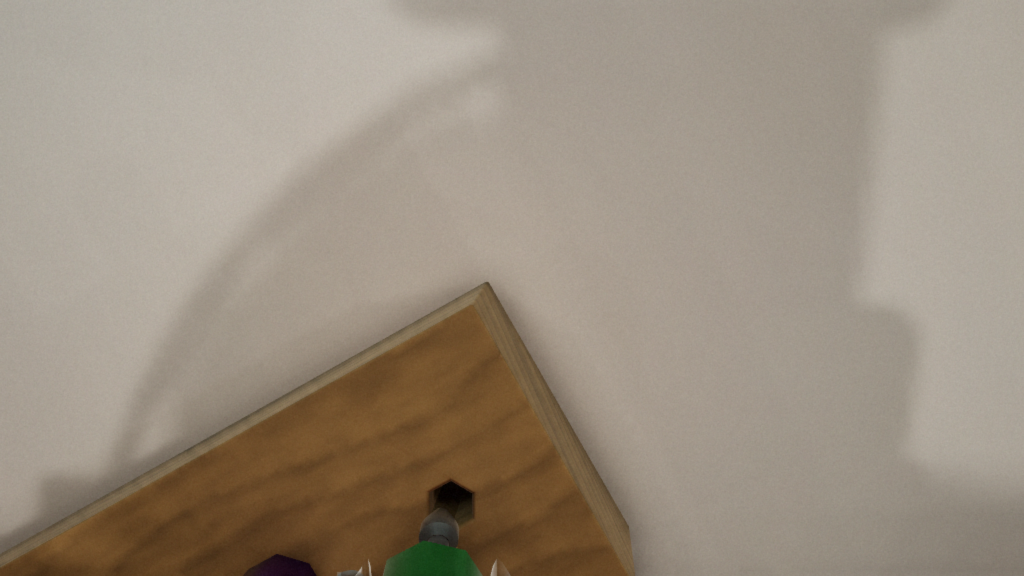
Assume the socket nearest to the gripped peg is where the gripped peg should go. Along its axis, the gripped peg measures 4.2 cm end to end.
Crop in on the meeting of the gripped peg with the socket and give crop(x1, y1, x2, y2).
crop(350, 366, 560, 576)
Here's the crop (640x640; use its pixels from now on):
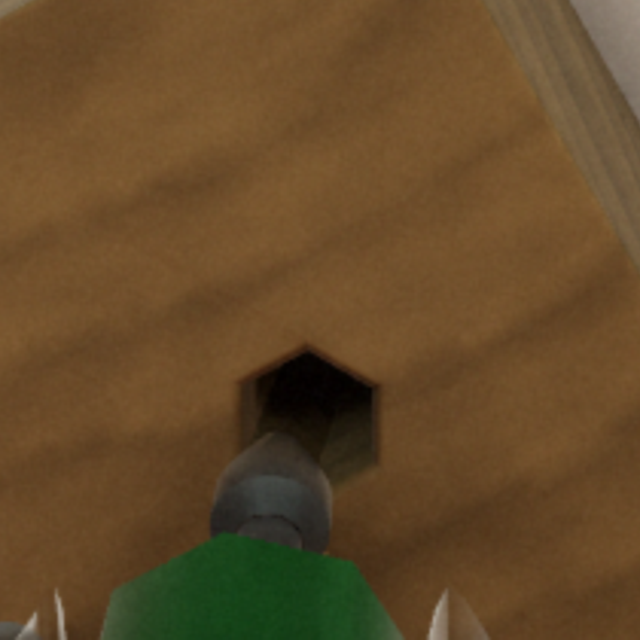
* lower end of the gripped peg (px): [279, 448]
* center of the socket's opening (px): [306, 425]
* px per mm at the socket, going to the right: 23.1
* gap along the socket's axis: 11.0 mm
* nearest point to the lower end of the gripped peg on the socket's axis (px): [274, 517]
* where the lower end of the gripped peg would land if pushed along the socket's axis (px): [312, 361]
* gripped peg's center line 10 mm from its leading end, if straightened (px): [244, 540]
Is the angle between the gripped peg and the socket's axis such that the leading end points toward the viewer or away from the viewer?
toward
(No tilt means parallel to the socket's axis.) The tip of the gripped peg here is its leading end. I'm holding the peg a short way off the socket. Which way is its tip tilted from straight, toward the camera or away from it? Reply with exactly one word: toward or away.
toward
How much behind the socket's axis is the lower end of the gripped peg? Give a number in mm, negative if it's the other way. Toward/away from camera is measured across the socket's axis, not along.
-2.8
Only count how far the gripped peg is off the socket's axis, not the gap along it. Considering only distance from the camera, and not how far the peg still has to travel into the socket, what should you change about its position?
Move it farther from the camera
